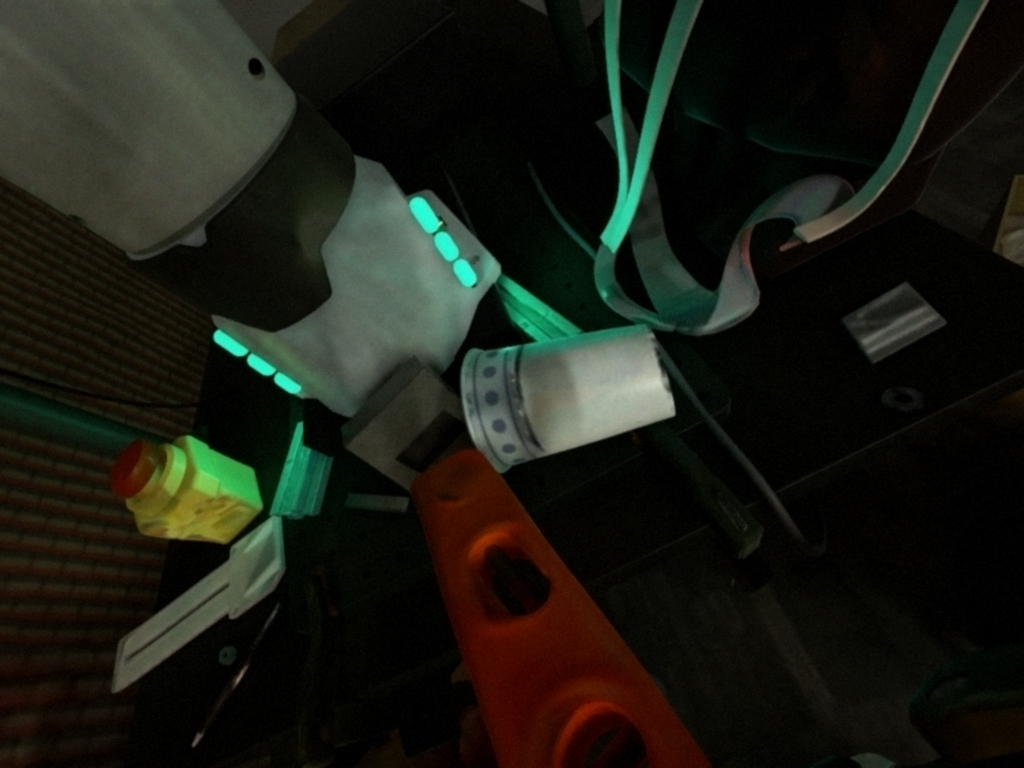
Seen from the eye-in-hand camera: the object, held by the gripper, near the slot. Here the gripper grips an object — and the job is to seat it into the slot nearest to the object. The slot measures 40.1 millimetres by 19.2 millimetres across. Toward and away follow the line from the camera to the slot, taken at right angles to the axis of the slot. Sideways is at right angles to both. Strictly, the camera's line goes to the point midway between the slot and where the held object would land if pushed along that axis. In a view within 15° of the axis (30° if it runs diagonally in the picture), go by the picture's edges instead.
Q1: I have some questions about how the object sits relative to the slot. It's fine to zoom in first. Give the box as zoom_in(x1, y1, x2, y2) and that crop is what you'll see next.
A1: zoom_in(270, 298, 740, 768)
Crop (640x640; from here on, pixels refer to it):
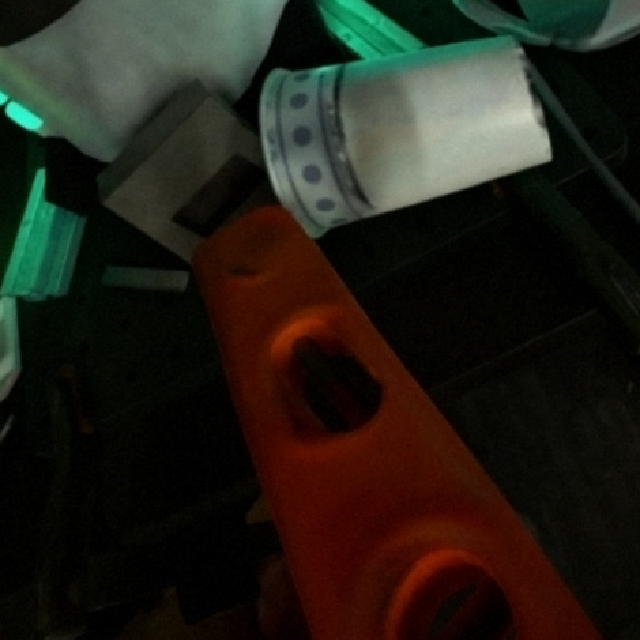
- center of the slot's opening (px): (221, 196)
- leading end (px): (244, 237)
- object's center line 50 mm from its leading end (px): (292, 328)
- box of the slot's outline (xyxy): [170, 152, 268, 238]
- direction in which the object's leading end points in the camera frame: [-0.40, -0.34, 0.85]
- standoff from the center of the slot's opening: 34.9 mm
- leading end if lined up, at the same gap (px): (244, 238)
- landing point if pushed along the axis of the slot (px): (221, 195)
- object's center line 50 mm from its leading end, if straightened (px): (292, 324)
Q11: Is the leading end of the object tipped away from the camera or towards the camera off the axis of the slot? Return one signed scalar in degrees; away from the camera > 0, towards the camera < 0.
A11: -1
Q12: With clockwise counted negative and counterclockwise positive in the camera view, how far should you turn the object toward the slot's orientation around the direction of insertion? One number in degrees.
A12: +19°
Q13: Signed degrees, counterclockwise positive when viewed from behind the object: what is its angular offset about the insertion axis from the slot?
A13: -19
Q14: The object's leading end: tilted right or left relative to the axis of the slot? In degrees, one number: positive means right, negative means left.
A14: +1
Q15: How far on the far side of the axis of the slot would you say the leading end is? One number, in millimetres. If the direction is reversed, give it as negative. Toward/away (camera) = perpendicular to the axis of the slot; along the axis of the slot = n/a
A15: -0.5
